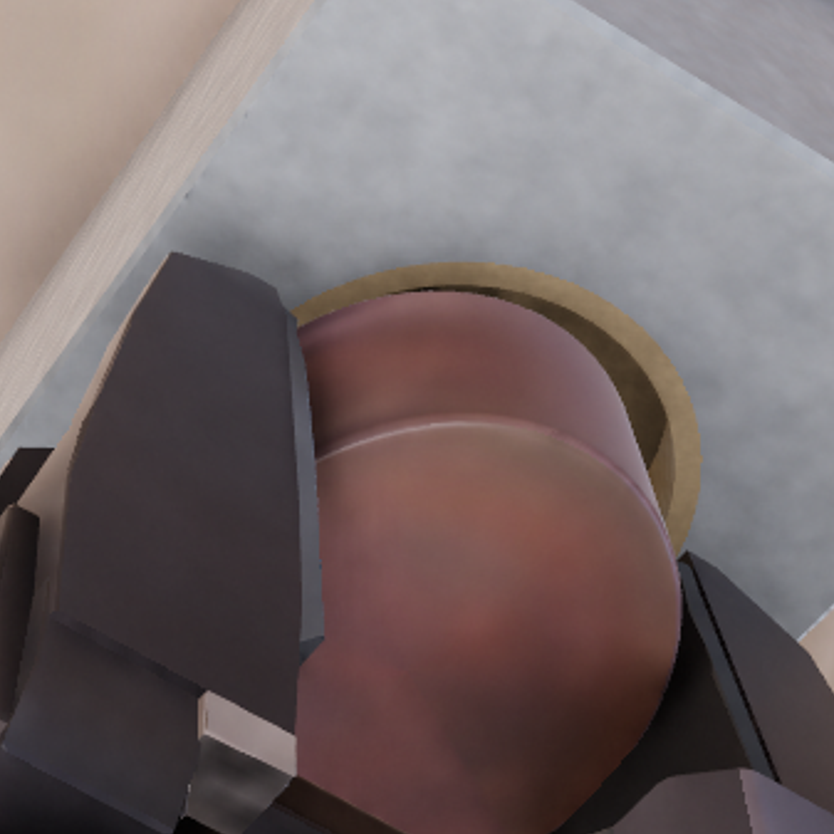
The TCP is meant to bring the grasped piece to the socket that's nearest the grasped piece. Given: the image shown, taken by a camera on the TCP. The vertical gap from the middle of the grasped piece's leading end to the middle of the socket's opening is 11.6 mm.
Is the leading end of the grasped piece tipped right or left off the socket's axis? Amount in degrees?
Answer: left, 9°
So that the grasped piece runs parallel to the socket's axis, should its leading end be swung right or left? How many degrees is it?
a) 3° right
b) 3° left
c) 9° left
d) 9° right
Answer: d
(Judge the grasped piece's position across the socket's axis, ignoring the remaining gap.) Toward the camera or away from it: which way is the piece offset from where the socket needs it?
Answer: Toward
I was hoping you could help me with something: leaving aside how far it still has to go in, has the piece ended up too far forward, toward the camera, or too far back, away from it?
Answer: forward
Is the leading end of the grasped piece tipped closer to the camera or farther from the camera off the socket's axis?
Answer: farther
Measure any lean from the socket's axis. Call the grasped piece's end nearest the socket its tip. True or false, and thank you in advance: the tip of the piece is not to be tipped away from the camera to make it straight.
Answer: True
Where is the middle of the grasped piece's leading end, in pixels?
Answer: [387, 521]
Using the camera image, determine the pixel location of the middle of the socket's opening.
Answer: [430, 494]
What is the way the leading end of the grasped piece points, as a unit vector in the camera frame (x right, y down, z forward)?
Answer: [-0.01, -0.36, 0.93]
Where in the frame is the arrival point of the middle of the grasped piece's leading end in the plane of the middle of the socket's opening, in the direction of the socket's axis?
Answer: [399, 425]
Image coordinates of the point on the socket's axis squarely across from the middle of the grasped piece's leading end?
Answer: [421, 593]
